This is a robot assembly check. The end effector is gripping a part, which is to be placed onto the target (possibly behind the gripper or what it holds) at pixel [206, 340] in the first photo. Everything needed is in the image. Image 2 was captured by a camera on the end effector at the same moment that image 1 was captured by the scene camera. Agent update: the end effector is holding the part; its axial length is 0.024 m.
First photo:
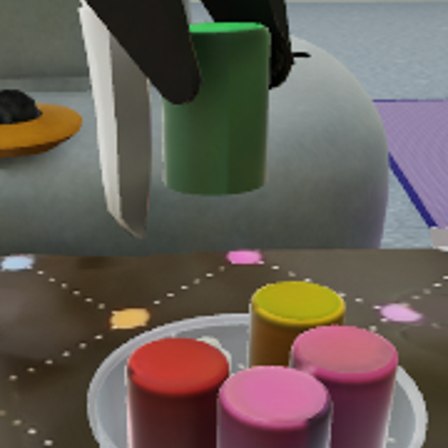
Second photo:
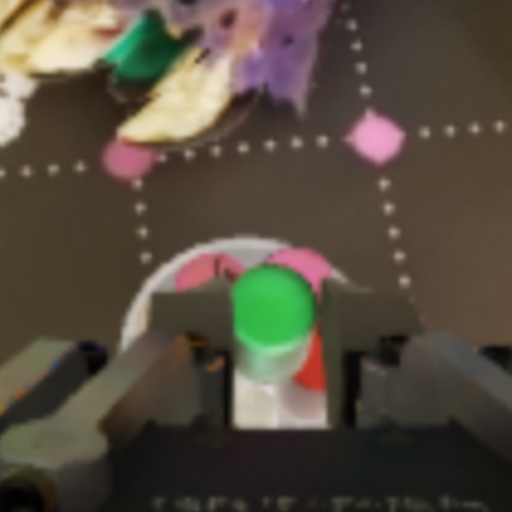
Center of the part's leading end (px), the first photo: (214, 180)
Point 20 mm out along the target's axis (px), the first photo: (208, 237)
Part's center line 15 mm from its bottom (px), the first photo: (214, 85)
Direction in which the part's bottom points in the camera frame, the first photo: [0.05, 0.91, 0.40]
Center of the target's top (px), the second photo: (253, 399)
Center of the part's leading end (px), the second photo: (266, 342)
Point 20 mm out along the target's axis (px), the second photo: (260, 369)
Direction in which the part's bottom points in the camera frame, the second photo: [-0.02, 0.44, 0.90]
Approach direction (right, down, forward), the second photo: [-0.05, 0.50, 0.87]
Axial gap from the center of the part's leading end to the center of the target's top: 3.1 cm
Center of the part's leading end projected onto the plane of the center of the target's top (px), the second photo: (255, 391)
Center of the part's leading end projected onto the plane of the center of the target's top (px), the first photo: (212, 344)
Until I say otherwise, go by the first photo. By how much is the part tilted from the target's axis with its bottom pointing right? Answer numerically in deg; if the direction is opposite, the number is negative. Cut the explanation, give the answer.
1
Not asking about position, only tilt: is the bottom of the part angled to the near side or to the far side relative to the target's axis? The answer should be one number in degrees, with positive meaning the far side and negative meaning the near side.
-4
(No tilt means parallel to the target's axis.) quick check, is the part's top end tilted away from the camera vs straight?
yes
